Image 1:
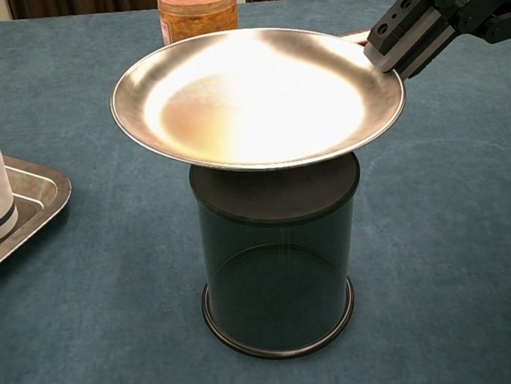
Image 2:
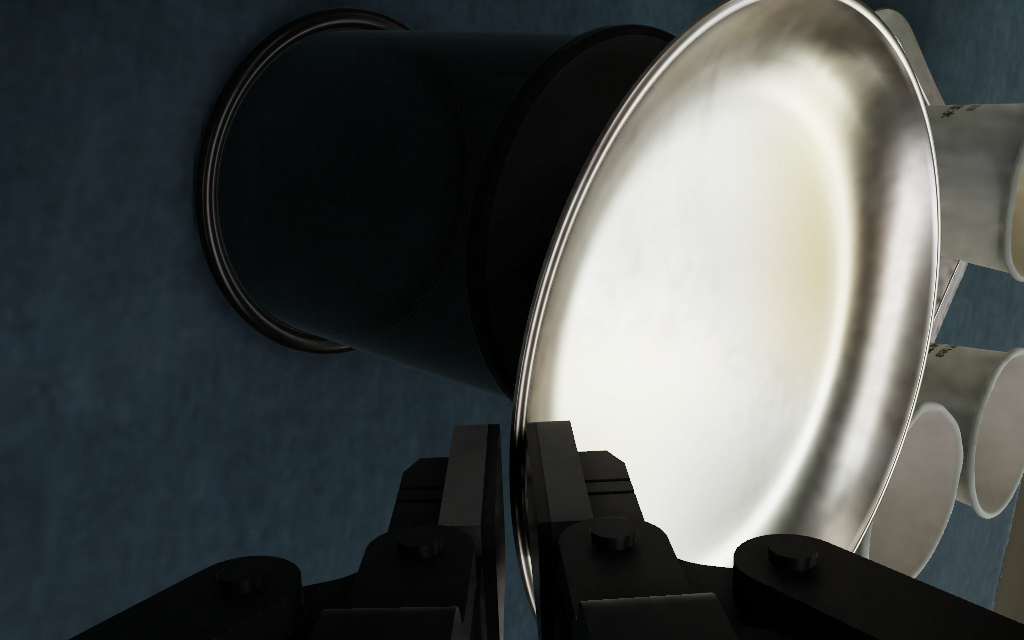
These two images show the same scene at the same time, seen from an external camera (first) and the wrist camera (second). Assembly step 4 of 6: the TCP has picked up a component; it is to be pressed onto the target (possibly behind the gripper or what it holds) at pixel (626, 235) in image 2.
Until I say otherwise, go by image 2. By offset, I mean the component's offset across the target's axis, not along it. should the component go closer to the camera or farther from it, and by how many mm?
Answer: closer to the camera, 8.0 mm
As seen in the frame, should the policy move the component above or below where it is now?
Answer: Above
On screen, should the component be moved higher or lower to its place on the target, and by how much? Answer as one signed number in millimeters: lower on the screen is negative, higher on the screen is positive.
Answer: +18.2 mm
